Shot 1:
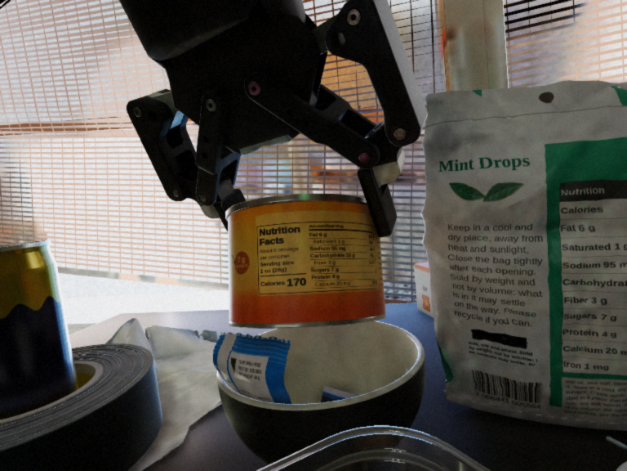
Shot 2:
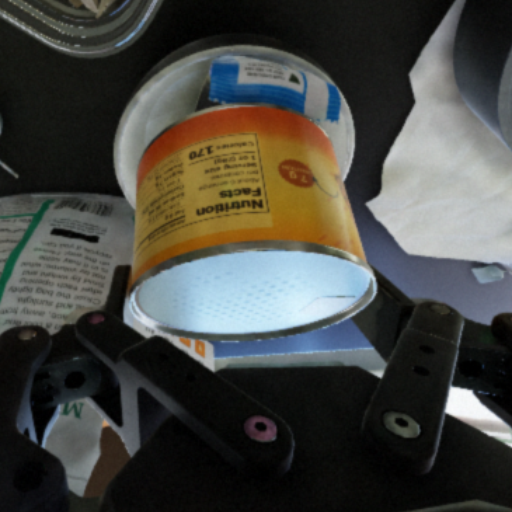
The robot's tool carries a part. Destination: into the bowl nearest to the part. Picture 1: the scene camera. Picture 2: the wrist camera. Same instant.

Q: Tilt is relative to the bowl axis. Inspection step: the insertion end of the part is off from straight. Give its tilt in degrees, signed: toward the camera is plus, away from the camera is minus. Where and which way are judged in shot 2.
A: 14°

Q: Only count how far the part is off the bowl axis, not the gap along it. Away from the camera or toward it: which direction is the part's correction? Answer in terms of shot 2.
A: Away from the camera.
